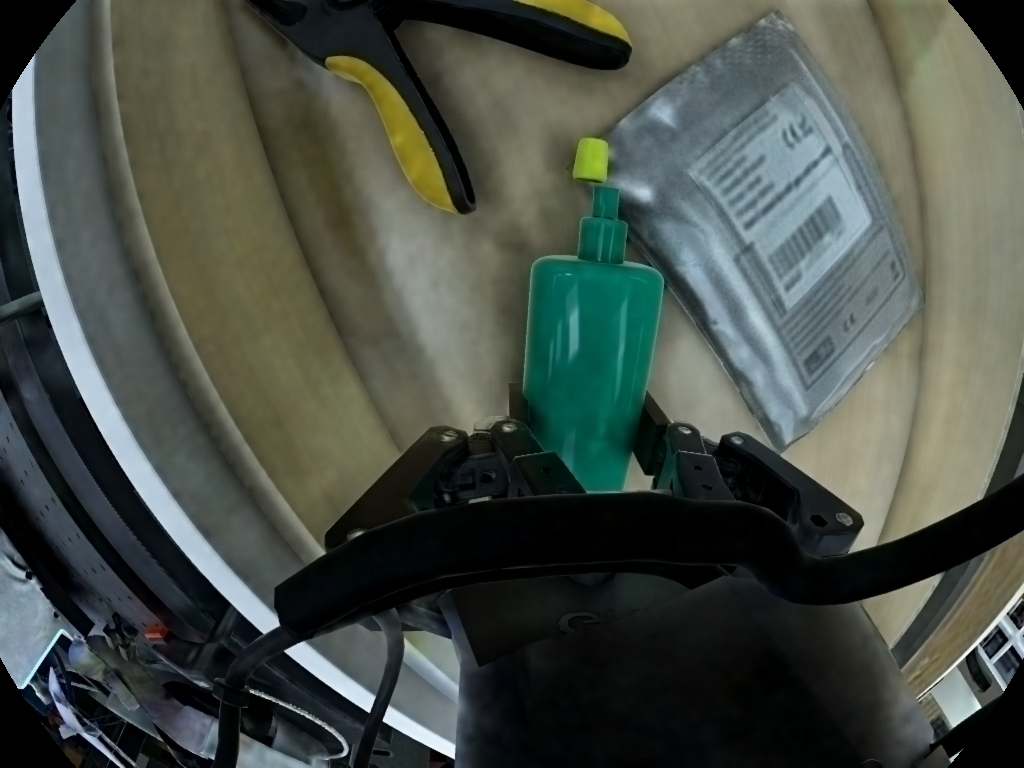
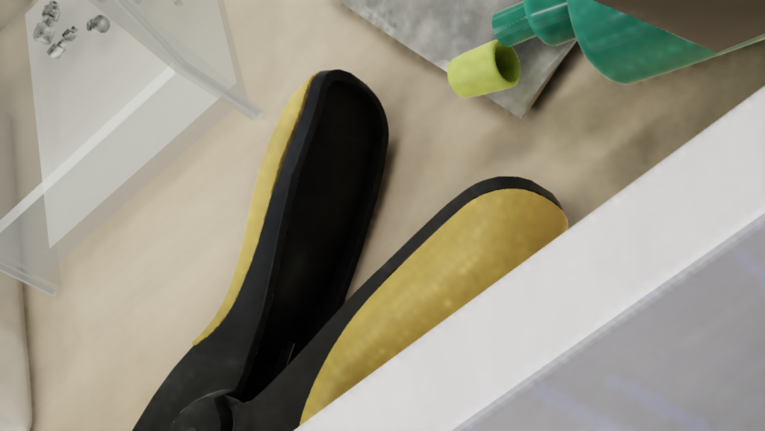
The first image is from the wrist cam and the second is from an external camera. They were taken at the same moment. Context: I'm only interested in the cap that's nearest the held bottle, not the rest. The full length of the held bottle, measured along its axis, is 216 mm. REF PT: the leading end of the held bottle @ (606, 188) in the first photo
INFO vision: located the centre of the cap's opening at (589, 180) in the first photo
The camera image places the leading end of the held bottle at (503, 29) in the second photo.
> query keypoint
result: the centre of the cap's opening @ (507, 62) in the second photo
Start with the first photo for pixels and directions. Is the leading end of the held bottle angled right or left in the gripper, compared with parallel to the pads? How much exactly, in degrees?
0°
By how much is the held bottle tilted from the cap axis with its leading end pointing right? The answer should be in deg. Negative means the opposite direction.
-4
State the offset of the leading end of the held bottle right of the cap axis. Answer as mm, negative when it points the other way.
6.2
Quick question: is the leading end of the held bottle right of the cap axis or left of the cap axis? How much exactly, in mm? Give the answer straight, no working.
Right, 6.2 mm
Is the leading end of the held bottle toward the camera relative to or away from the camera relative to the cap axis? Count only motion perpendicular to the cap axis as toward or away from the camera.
Toward
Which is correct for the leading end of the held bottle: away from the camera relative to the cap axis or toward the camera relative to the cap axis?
Toward
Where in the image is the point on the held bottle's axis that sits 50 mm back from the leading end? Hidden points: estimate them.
(593, 329)
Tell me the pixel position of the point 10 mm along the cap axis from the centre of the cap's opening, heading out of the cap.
(585, 207)
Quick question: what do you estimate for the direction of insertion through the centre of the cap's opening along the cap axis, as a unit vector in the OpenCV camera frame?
[0.11, -0.90, -0.41]
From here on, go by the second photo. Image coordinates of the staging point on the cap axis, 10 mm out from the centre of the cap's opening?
(541, 51)
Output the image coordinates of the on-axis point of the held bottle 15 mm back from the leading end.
(555, 8)
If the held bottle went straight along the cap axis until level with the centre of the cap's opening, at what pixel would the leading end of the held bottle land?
(495, 32)
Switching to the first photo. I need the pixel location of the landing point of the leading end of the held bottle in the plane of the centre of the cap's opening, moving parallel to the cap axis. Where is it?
(607, 181)
